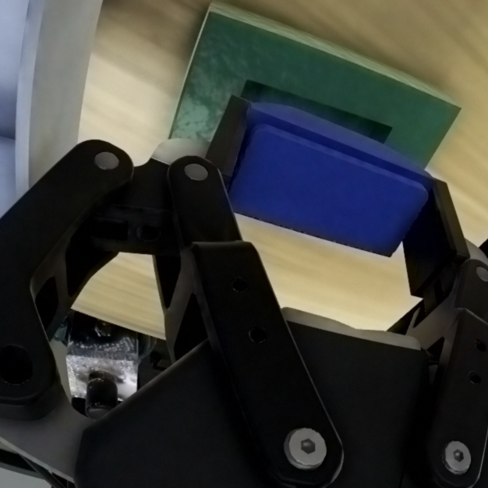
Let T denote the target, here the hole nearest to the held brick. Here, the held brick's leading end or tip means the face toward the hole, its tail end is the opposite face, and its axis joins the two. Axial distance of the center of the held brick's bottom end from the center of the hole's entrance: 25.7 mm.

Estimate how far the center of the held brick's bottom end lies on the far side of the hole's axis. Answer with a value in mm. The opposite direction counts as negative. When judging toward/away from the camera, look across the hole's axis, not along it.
-4.3
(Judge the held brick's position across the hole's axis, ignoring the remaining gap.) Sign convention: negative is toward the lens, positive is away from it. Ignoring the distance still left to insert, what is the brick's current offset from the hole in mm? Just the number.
-4.3
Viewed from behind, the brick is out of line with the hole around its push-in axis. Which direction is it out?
Clockwise
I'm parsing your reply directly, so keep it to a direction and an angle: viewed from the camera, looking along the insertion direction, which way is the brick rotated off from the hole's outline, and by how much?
clockwise 2.8°
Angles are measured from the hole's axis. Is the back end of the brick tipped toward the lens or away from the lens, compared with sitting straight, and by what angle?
Toward the lens, 8.5°
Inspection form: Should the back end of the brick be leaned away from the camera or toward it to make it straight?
The back end should be leaned 8.5° away from the camera.
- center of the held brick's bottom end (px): (318, 166)
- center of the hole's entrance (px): (308, 139)
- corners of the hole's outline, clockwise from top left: (246, 79), (393, 127), (358, 188), (219, 153)
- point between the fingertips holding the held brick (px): (330, 154)
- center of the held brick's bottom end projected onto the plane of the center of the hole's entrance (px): (305, 130)
